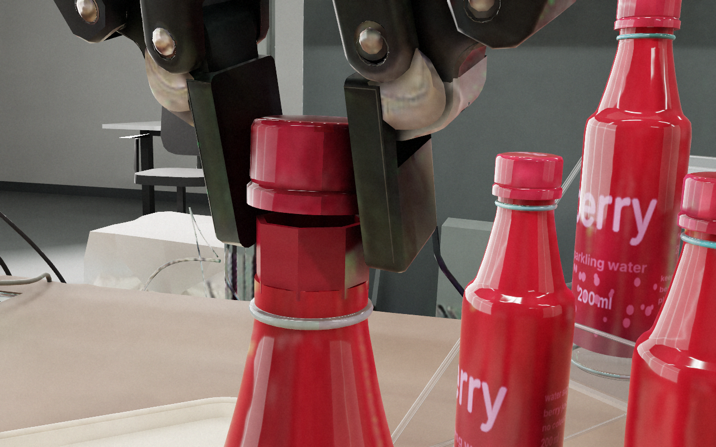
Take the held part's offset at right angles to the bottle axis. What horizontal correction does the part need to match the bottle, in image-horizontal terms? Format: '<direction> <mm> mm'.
left 0.9 mm
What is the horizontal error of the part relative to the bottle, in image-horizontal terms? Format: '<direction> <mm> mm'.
right 0.9 mm
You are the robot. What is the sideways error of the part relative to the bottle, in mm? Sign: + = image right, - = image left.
+0.9 mm
